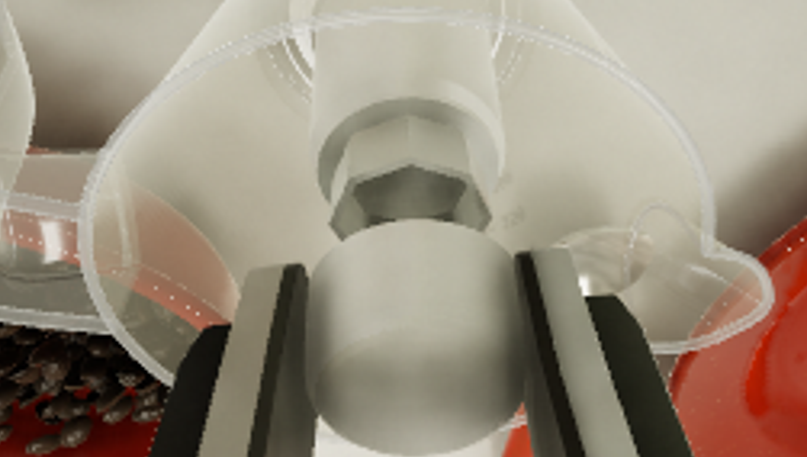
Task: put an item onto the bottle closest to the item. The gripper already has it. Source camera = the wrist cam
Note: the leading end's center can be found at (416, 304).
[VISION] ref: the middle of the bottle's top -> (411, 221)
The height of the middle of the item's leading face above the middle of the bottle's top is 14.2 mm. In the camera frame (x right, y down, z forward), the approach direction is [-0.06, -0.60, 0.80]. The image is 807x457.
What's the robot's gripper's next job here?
Swing the item's rear end 4° to the far side, pivoting on its leading end. Move the item 3.0 mm to the near side. Then push it straight on.
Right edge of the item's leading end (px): (526, 299)
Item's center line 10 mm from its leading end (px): (418, 363)
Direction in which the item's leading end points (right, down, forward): [-0.04, -0.54, 0.84]
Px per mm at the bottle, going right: 6.2
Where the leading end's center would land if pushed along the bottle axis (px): (412, 234)
